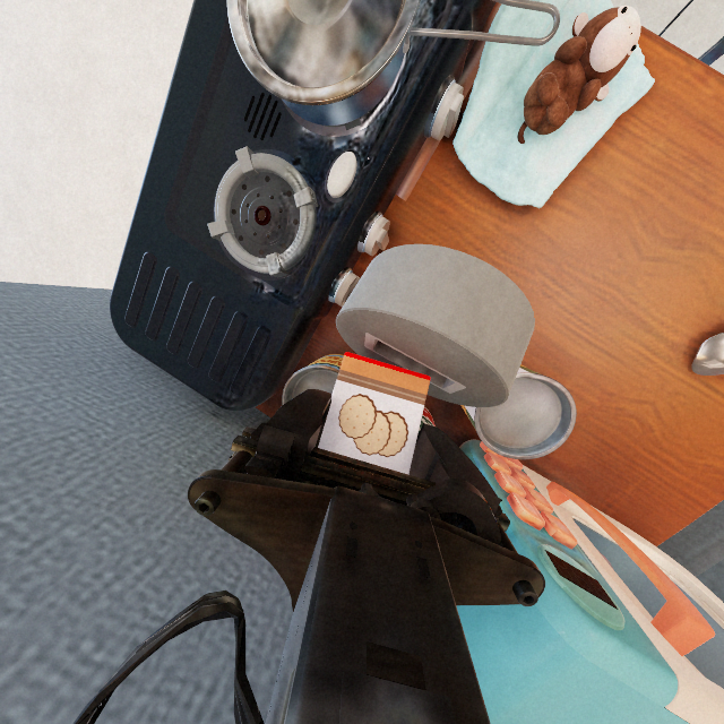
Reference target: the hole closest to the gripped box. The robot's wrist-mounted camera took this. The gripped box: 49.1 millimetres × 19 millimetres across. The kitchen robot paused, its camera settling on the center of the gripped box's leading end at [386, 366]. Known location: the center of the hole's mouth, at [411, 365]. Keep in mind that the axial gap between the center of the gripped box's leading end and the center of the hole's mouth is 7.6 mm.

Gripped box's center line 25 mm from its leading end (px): [375, 409]

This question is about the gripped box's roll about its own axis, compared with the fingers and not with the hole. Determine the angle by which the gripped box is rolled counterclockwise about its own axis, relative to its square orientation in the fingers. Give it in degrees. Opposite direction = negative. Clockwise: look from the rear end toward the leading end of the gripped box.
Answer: 2

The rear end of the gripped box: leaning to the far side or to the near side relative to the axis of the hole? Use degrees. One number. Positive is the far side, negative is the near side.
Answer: 3

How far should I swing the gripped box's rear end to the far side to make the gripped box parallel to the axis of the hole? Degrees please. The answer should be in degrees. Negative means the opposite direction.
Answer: -3
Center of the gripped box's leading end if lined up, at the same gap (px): [405, 376]

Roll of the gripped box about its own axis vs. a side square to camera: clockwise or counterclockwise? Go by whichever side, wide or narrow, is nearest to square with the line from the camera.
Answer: Clockwise

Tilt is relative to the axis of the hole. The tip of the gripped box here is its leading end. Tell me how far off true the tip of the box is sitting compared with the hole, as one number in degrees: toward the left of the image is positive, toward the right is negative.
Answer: 13°

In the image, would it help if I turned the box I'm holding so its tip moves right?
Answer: Yes
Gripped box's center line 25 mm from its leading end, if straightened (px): [365, 405]
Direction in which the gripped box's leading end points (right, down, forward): [0.28, -0.94, 0.21]
